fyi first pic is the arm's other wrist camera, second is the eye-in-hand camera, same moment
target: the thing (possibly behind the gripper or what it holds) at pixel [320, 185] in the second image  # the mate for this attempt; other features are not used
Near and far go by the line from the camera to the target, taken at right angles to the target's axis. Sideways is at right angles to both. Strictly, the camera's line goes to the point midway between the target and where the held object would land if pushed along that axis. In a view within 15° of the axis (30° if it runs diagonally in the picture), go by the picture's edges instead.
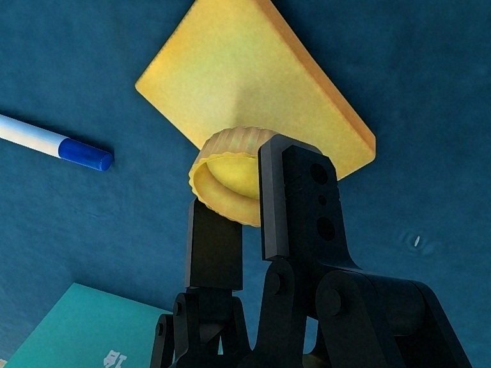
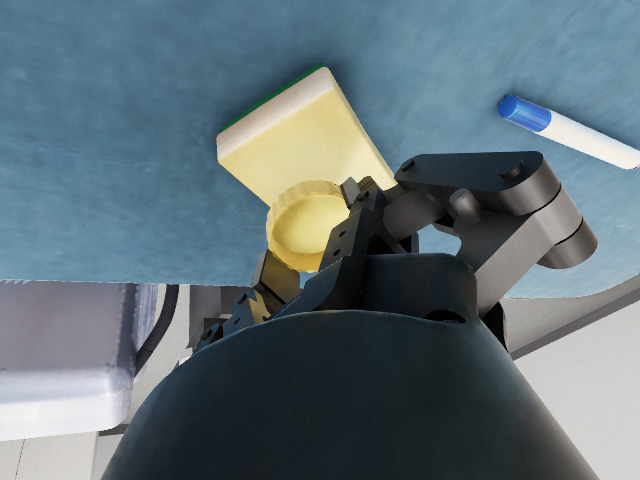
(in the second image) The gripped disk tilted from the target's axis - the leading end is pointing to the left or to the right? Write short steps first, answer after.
Leading end at [311, 219]
10 mm back along its center line: [315, 230]
If it were straight, that would be at [315, 235]
The difference has a component of 1.8 px to the right
At about 2.07 px/mm, that's 1.8 / 2.07 = 0.9 mm
Its back end leans asin(0.9 / 10) = 5° that way, so its leading end points to the left
So: Left

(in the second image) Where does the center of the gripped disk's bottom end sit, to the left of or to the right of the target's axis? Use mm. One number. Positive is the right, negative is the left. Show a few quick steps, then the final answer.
Leading end at [311, 219], target at [320, 185]
Gap along the axis ≈ 29.9 mm
Pushed straight on, it lands at [302, 177]
Its miss has a component of 15.4 px to the left
Scale that way ≈ 1.8 px/mm
Offset = 15.4 / 1.8 = 8.6 mm
So: -8.6

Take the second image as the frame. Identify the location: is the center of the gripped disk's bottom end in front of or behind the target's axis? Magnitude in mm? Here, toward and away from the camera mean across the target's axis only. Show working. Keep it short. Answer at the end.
The second image: leading end at [311, 219], target at [320, 185]
The first image: leading end at [258, 166], target at [250, 117]
Let g be the gap along the axis, d the offset away from the second image's camera, and s the offset to the right in the second image
s ≈ -8.6 mm
In the second image it looks 15.4 mm out along the axis: 0.74 g + 0.67 d + 0.02 s = 15.4
In the first image it looks 13.6 mm out along the axis: 0.49 g - 0.51 d + 0.7 s = 13.6
Solving: g = 29.9 mm, d = -9.8 mm
So: In front, 9.8 mm

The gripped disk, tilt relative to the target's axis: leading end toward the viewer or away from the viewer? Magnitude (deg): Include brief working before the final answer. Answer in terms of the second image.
Leading end at [311, 219]
10 mm back along its center line: [315, 230]
If it were straight, that would be at [315, 235]
The difference has a component of 3.6 px toward the viewer
At about 1.21 px/mm, that's 3.6 / 1.21 = 3.0 mm
Its back end leans asin(3.0 / 10) = 17° that way, so its leading end points away from the viewer
So: Away, 17°

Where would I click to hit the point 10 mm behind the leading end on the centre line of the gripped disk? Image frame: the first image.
[252, 186]

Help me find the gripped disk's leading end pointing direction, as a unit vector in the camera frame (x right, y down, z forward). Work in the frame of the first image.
[0.23, -0.79, 0.56]

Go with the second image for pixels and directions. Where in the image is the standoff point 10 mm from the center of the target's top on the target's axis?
[323, 198]

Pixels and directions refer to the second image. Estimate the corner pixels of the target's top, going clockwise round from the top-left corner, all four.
[210, 164], [333, 86], [406, 200], [312, 246]

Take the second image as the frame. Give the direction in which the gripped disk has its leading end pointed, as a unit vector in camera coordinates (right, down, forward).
[-0.22, -0.58, 0.79]

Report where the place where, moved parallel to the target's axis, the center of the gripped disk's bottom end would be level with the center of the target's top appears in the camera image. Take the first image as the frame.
[275, 131]
